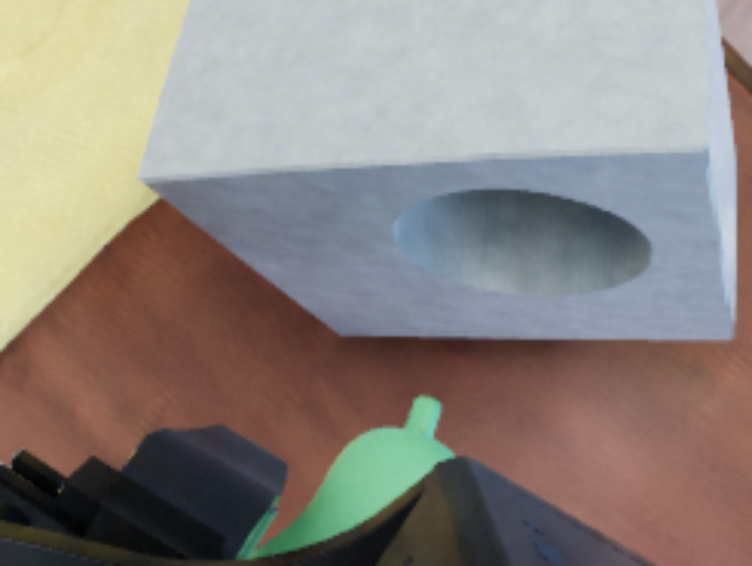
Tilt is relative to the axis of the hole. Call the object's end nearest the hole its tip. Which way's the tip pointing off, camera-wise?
Away from the camera.

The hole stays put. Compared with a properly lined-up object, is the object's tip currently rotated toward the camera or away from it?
The tip is rotated 7° away from the camera.

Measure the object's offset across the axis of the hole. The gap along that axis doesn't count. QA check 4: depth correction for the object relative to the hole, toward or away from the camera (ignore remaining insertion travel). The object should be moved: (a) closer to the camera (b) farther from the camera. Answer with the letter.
a

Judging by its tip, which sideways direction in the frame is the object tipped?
Right

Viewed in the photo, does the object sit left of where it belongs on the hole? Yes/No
Yes
